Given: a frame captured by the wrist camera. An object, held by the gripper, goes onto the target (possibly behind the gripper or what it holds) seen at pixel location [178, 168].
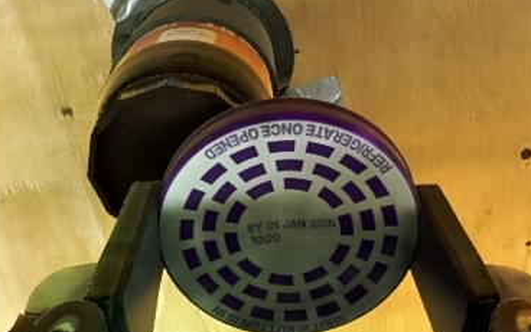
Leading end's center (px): (288, 215)
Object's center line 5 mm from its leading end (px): (288, 227)
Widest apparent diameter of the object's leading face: 257 px
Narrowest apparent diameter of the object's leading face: 216 px
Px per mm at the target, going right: 3.0
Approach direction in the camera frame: [-0.09, -0.36, 0.93]
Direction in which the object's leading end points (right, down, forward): [-0.02, -0.37, 0.93]
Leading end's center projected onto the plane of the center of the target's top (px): (275, 145)
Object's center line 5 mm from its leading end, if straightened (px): (290, 227)

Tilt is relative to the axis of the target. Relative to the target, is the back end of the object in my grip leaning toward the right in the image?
No

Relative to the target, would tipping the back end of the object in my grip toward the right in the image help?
Yes

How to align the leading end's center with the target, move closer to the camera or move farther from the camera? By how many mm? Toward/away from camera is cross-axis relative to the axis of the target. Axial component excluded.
Farther, 9.1 mm

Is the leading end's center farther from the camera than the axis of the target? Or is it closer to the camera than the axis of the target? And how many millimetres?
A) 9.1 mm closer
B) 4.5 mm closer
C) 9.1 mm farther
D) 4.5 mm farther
A

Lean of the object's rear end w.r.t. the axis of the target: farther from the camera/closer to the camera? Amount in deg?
Farther, 0.5°
